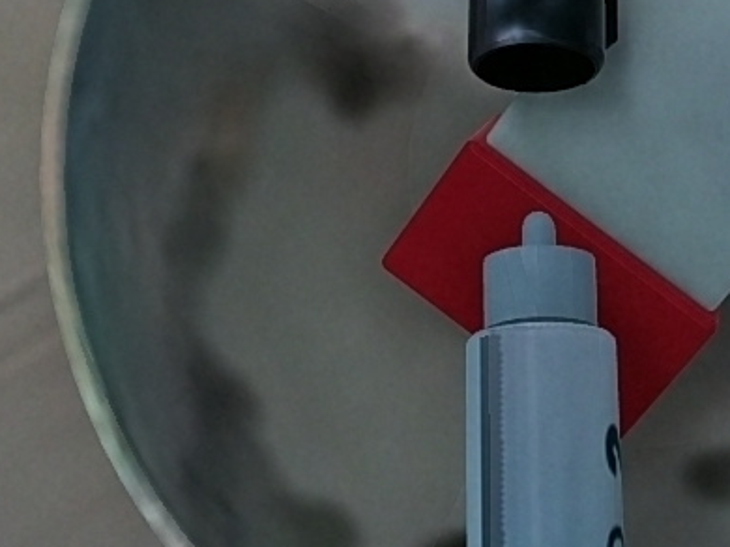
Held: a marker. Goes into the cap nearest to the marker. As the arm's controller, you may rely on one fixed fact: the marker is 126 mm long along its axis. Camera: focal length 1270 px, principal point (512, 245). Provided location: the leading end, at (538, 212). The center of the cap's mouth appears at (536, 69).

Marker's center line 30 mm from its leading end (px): (545, 508)
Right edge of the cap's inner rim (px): (596, 69)
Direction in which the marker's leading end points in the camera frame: [-0.02, -0.96, 0.29]
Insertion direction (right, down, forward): [0.01, -0.96, 0.27]
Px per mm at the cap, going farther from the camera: 3.7
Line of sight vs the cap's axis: 67°
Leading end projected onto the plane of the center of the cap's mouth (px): (538, 62)

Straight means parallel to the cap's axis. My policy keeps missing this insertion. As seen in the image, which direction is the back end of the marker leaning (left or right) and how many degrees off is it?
Right, 2 degrees
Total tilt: 2°
